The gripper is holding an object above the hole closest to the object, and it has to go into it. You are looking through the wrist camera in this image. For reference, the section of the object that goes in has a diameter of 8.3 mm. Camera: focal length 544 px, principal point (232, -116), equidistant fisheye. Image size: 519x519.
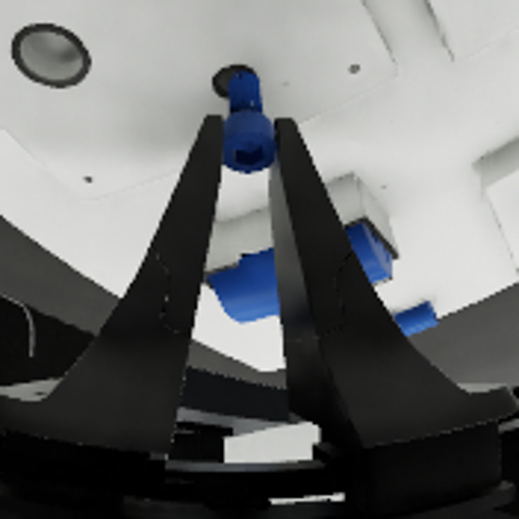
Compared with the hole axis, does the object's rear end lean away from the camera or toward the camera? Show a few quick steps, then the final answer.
If it were straight, the object would be seen about 42° from end-on
It's seen about 34° from end-on
Its rear end leans 42 - 34 = 8° toward the camera, so its leading end points away from the camera
So: Toward

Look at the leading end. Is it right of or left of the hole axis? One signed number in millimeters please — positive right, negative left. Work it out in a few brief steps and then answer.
Leading end at (243, 83), hole at (235, 83)
Gap along the axis ≈ 0.8 mm
Pushed straight in, it lands at (243, 81)
Its miss has a component of 8.2 px right
Scale that way ≈ 3.79 px/mm
Offset = 8.2 / 3.79 = 2.2 mm
So: +2.2

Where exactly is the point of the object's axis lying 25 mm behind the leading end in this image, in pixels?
(248, 143)

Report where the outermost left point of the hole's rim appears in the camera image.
(218, 84)

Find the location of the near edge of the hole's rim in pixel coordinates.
(234, 70)
